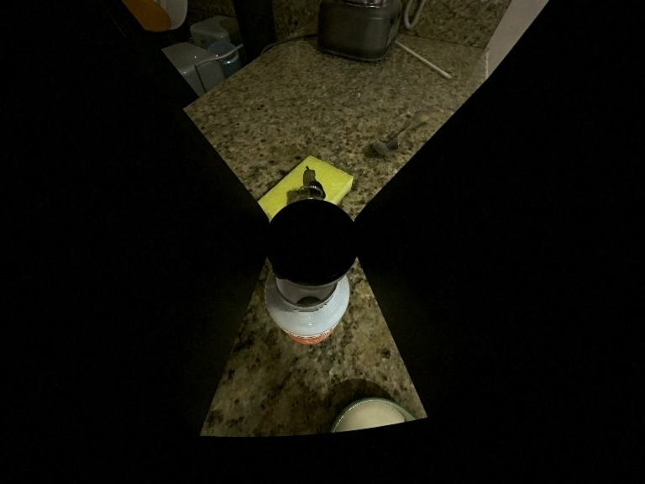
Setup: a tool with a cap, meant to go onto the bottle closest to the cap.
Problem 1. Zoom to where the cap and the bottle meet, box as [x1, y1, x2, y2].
[210, 170, 390, 350]
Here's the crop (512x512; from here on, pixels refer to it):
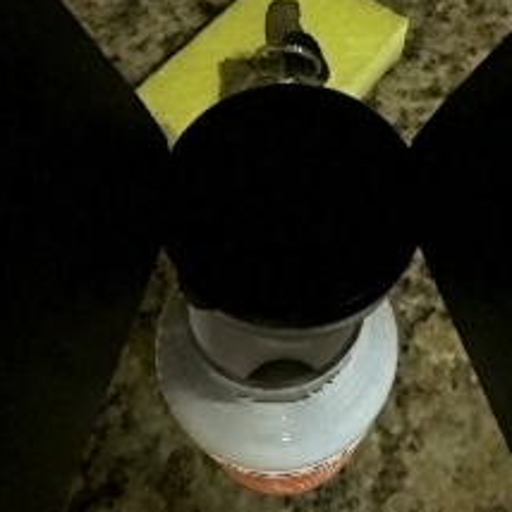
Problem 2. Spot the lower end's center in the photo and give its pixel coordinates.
[291, 224]
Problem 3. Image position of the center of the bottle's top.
[274, 295]
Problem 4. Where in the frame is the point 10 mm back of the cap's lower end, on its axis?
[292, 200]
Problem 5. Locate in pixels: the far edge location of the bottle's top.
[271, 214]
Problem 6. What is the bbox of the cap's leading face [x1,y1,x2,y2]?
[172, 123, 408, 343]
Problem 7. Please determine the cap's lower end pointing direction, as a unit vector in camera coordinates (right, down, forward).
[-0.05, 0.40, 0.92]
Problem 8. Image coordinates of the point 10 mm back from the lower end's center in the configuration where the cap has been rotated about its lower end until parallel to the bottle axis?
[291, 194]
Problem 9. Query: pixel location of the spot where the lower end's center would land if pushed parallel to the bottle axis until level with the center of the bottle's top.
[292, 241]
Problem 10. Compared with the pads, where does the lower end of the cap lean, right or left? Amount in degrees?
Right, 1°
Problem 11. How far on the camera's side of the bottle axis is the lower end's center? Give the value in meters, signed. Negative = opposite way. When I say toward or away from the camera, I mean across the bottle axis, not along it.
-0.0102
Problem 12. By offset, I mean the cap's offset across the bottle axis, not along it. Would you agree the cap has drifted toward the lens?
No
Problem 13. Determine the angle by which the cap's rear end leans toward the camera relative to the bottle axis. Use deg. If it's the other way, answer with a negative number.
6
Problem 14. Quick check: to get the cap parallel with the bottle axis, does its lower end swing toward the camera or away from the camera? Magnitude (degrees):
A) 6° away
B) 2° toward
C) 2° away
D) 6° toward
D
